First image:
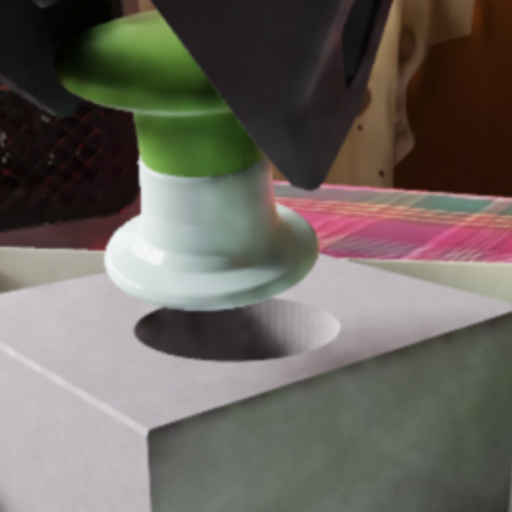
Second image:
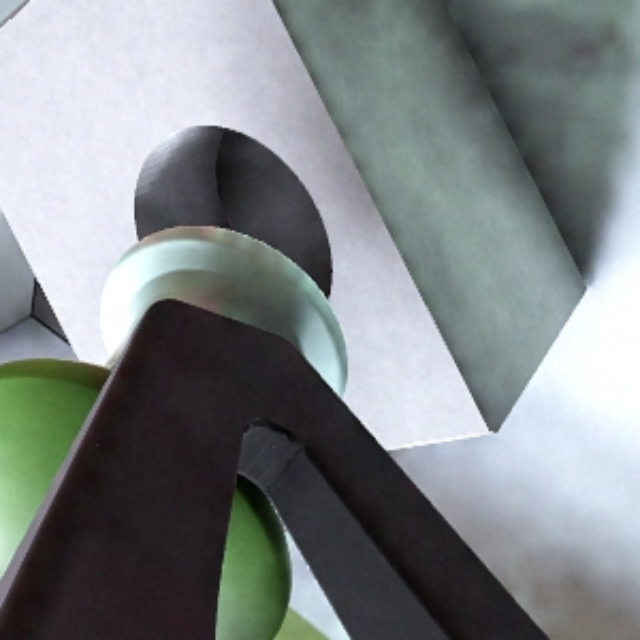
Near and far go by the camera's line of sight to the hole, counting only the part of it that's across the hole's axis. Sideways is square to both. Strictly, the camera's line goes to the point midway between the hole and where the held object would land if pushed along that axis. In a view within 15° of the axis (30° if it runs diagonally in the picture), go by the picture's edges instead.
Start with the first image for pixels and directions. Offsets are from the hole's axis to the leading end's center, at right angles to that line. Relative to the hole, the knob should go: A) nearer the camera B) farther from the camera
B
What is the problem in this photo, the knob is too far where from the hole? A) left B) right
A
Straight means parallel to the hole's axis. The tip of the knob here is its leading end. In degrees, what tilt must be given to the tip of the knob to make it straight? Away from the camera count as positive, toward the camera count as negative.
-15°
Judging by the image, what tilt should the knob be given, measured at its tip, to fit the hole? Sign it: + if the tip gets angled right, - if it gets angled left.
-3°
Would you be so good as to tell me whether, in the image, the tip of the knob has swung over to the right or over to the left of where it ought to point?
It has swung 3° over to the right.
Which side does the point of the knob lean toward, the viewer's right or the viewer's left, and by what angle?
The viewer's right, 3°
